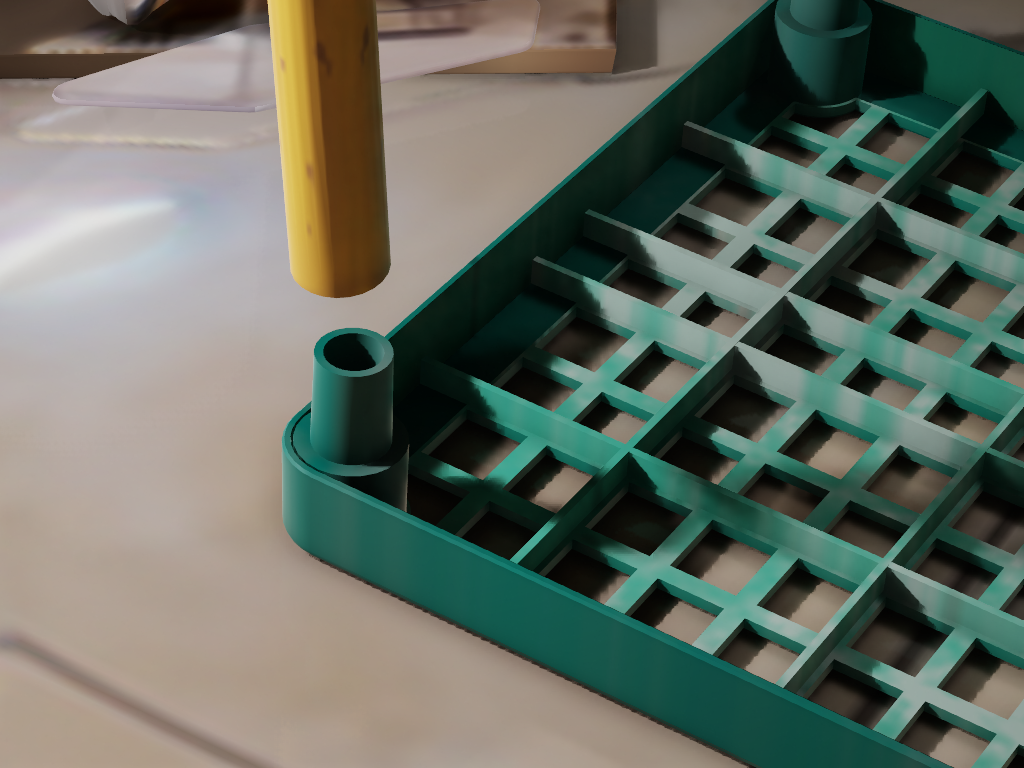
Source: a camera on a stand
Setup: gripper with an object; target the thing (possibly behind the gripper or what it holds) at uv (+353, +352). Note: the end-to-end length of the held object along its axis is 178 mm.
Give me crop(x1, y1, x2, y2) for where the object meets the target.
crop(50, 0, 500, 450)
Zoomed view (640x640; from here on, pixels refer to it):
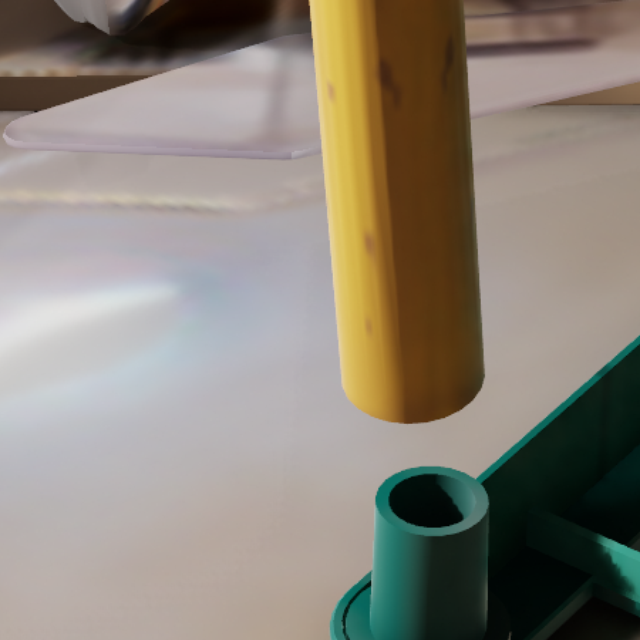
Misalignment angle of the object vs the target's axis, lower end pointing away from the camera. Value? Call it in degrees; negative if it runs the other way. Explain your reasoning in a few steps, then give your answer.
Lower end at (413, 375)
50 mm back along its center line: (392, 86)
If it were straight, that would be at (421, 65)
The difference has a component of 19.6 px toward the camera
At about 4.25 px/mm, that's 19.6 / 4.25 = 4.6 mm
Its tail end leans asin(4.6 / 50) = 5° that way, so its lower end points away from the camera
Answer: 5
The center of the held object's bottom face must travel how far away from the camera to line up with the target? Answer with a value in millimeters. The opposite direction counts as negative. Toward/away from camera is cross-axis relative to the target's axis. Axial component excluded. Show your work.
Lower end at (413, 375), target at (432, 500)
Gap along the axis ≈ 16.0 mm
Pushed straight on, it lands at (410, 468)
Its miss has a component of 31.9 px away from the camera
Scale that way ≈ 4.47 px/mm
Offset = 31.9 / 4.47 = 7.1 mm
Answer: -7.1
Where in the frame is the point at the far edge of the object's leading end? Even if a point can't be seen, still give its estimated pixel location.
(414, 327)
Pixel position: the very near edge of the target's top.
(431, 536)
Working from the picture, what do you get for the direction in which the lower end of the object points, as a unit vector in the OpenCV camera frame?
[0.02, 0.72, 0.69]
